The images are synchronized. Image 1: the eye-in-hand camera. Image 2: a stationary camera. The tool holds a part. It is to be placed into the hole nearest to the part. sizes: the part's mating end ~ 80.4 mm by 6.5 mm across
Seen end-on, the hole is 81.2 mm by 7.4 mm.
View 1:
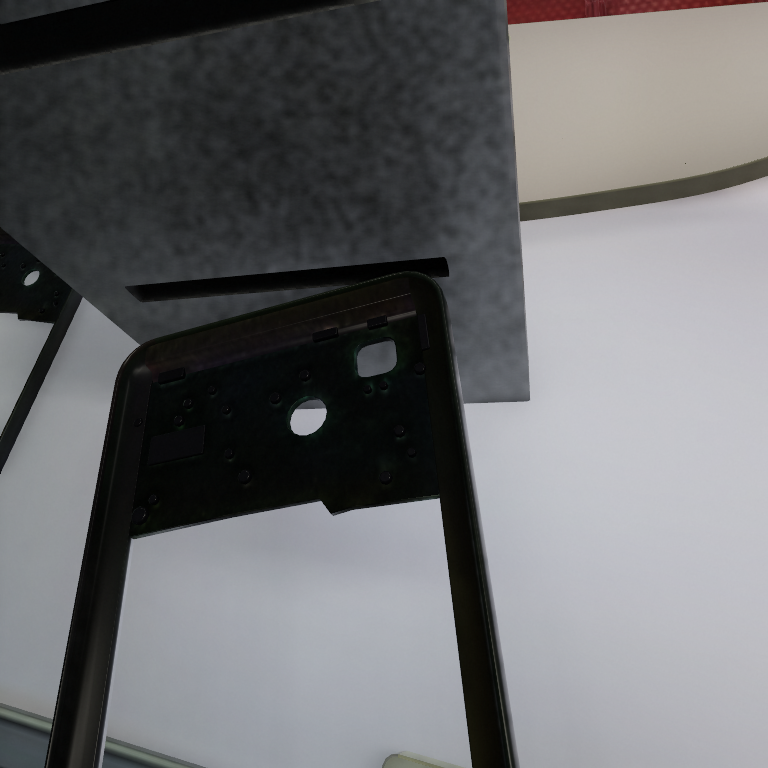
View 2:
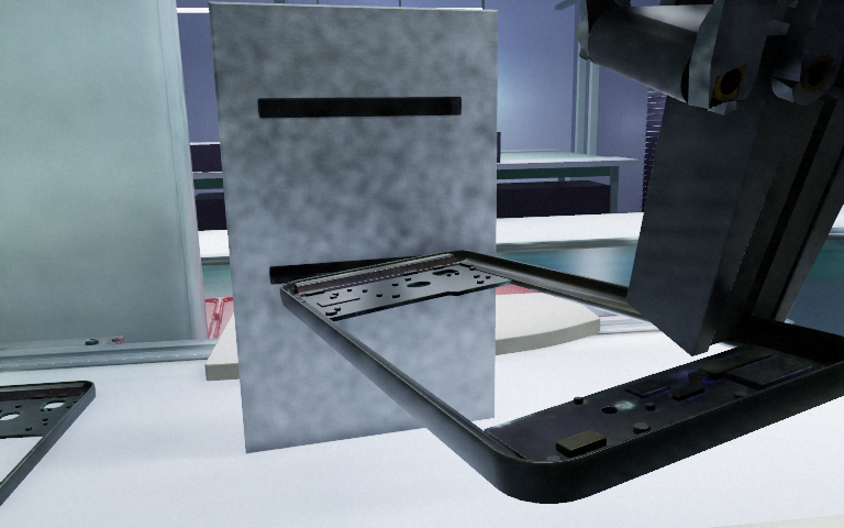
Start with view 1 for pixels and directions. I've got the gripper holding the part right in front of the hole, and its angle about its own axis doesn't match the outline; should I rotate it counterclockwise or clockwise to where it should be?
Rotate it 5° clockwise.
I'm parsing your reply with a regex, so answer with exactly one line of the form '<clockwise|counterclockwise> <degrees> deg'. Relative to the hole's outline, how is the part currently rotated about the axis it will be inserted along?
counterclockwise 5 deg
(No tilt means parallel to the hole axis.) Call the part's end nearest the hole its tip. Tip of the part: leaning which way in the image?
Left
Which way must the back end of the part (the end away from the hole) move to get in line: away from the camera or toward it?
Away from the camera
